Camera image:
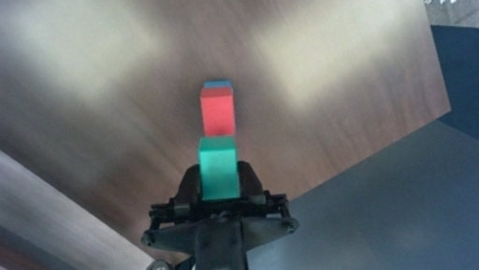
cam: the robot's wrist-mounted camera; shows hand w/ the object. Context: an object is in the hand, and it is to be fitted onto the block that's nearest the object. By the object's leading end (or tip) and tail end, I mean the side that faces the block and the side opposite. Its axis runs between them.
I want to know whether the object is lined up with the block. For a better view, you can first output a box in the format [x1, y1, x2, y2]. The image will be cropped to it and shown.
[150, 50, 320, 220]
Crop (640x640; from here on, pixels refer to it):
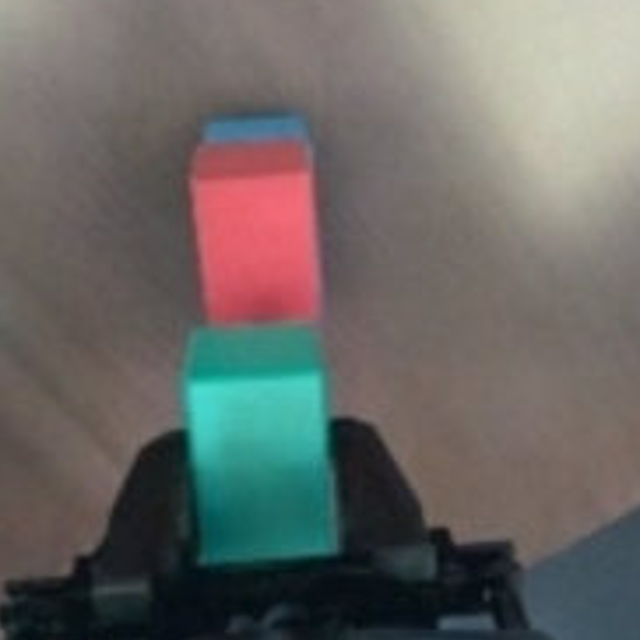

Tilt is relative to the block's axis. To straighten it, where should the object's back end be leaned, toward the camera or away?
It should be leaned away from the camera.

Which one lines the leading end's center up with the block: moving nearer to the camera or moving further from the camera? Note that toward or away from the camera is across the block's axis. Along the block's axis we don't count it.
nearer

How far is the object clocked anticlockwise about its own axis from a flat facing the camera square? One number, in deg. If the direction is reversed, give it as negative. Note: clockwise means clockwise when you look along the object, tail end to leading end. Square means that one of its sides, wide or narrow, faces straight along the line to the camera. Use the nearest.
3

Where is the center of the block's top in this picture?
(261, 290)

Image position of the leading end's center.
(262, 433)

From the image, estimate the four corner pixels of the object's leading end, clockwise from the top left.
(191, 326), (316, 318), (326, 530), (213, 538)

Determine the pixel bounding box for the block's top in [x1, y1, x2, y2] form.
[188, 171, 324, 397]

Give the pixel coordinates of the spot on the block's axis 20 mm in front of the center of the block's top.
(262, 327)

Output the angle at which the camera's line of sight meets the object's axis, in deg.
30 degrees

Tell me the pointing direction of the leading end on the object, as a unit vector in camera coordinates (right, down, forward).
[-0.08, -0.38, 0.92]

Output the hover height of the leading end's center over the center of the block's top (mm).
18 mm

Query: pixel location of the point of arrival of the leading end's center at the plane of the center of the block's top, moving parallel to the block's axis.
(261, 395)

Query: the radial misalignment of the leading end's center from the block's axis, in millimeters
31 mm
